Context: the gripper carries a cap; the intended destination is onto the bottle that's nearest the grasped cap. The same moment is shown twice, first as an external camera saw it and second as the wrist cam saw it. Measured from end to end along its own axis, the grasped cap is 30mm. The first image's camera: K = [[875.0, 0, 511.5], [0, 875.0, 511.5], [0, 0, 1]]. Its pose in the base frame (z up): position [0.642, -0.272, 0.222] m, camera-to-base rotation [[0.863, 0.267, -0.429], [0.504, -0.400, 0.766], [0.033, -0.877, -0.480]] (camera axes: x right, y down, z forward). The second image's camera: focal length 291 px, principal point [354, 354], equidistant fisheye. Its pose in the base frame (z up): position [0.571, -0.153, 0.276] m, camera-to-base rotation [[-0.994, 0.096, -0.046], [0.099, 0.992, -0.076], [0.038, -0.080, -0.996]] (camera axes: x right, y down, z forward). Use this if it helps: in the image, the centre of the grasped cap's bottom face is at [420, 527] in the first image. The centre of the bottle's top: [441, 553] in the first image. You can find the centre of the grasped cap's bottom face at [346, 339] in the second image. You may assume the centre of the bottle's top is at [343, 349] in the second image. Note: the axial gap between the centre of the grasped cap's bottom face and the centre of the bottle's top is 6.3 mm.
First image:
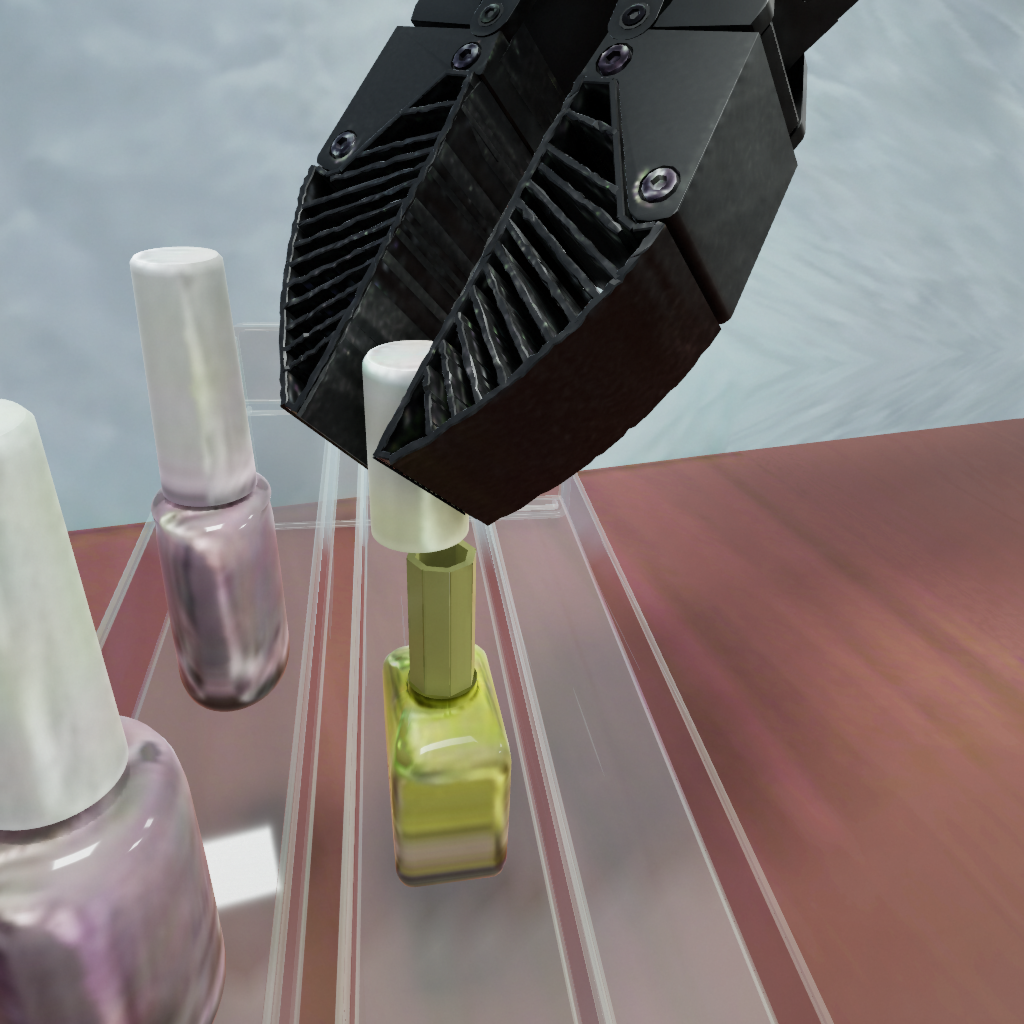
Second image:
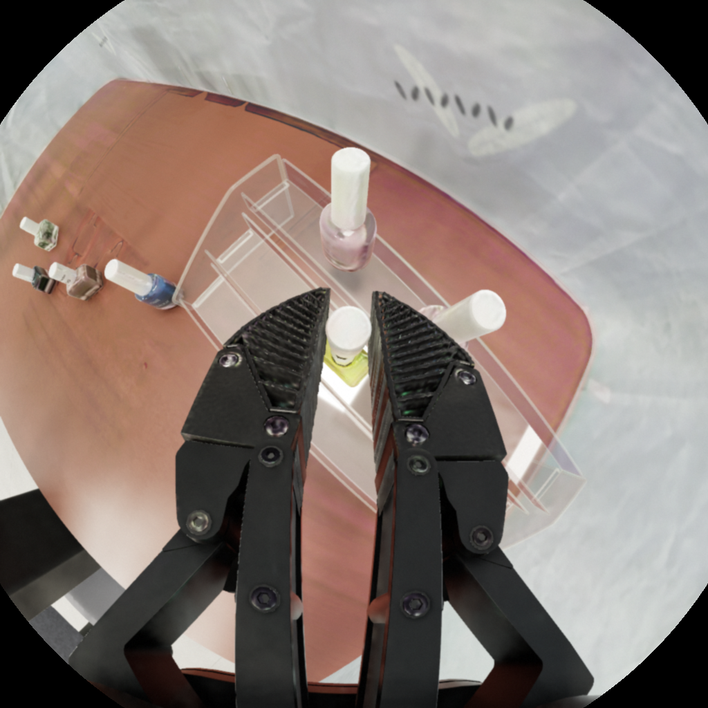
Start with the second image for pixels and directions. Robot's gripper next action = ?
Shift the cap 1 mm left and 4 mm down in the image. Then push it straight on.
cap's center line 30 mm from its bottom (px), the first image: [414, 354]
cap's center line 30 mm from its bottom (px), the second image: [348, 327]
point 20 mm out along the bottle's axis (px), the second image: [343, 345]
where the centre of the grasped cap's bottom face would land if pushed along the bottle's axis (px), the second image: [346, 341]
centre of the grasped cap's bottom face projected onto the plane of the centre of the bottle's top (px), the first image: [421, 560]
